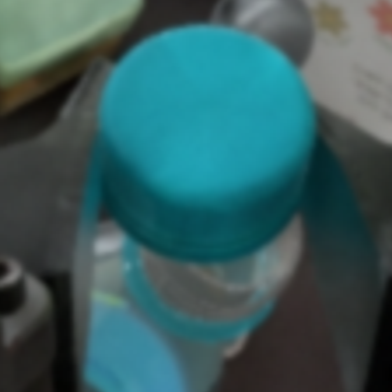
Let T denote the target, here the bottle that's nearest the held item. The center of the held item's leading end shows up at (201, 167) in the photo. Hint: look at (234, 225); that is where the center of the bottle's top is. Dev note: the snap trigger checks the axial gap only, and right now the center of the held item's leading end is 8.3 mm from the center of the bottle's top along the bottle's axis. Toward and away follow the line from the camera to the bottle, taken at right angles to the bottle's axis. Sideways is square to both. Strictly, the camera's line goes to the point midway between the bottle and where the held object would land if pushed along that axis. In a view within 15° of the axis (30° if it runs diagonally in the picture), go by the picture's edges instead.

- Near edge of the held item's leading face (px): (141, 248)
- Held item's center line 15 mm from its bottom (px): (208, 115)
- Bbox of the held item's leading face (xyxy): [95, 80, 304, 266]
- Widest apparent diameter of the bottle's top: 150 px
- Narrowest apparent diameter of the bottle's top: 127 px
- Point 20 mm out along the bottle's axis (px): (283, 167)
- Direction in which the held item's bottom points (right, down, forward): [-0.02, 0.52, 0.85]
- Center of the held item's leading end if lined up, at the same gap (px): (253, 203)
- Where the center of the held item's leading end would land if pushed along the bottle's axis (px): (184, 191)
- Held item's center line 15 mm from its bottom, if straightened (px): (235, 117)
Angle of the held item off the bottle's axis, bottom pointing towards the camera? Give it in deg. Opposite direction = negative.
-8.7
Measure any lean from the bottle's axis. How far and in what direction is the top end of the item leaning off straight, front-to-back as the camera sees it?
8.7° toward the camera
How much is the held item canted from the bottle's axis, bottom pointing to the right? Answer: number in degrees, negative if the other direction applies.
11.7
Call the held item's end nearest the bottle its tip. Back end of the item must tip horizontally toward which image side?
Right
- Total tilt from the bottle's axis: 14.5°
